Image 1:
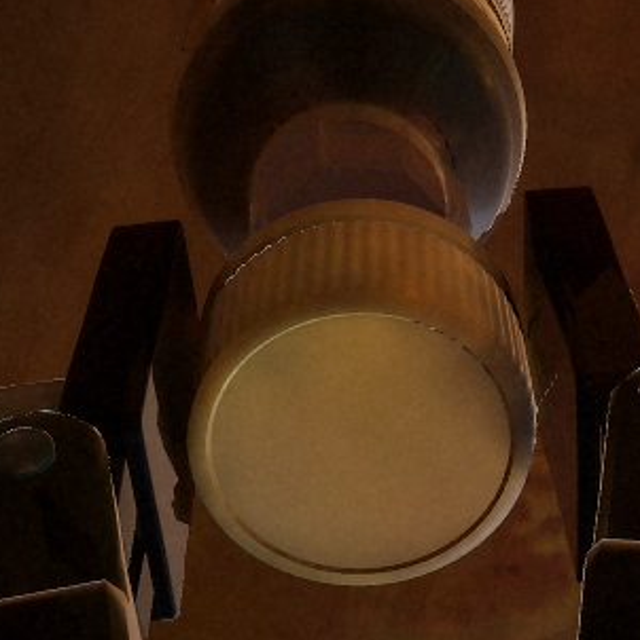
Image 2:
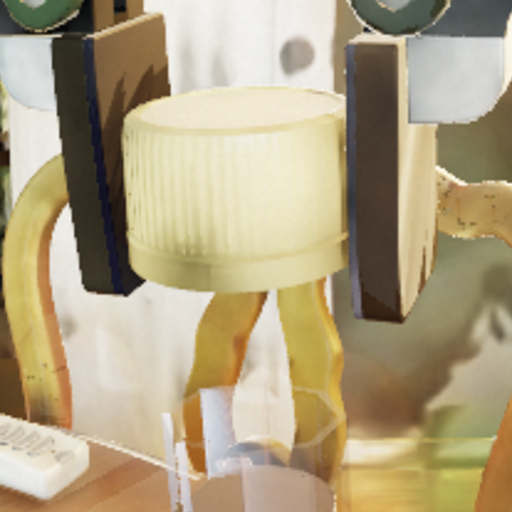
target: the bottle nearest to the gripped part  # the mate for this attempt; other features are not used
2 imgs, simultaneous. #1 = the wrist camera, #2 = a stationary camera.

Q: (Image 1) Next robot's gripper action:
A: Tilt the gripped part's back end 5.8° to the near side, pivoting on its leading end. Then push it straight on.
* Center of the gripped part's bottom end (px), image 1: (359, 347)
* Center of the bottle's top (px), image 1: (358, 262)
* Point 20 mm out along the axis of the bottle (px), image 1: (359, 327)
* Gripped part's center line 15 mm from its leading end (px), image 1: (362, 425)
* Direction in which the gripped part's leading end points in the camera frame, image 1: [-0.01, -0.47, 0.88]
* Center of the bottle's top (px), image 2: (253, 414)
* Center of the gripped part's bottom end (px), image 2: (246, 248)
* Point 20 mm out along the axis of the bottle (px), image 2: (248, 285)
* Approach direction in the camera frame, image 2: [-0.04, 0.97, 0.22]
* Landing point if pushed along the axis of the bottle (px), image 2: (253, 414)
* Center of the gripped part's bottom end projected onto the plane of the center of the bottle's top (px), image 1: (357, 262)
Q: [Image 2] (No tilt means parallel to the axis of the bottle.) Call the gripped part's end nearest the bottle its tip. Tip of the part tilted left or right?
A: Right
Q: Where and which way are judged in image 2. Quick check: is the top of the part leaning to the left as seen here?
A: Yes.
